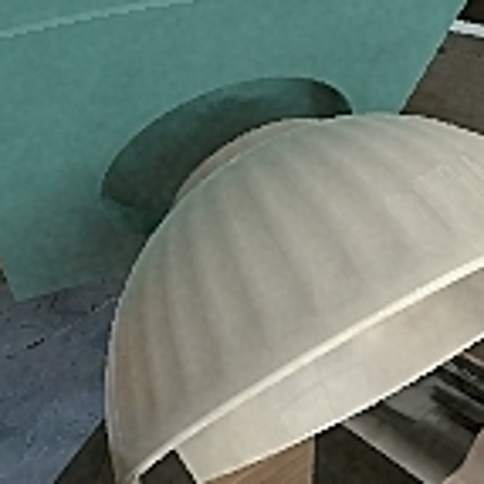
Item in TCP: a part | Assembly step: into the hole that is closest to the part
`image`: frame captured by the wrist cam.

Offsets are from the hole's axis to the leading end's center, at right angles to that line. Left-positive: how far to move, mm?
5 mm
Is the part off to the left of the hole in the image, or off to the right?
It's off to the right.
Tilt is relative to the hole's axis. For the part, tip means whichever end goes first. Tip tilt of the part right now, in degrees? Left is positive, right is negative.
+7°
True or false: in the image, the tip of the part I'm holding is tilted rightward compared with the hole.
False
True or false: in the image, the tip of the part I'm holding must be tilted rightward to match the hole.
True
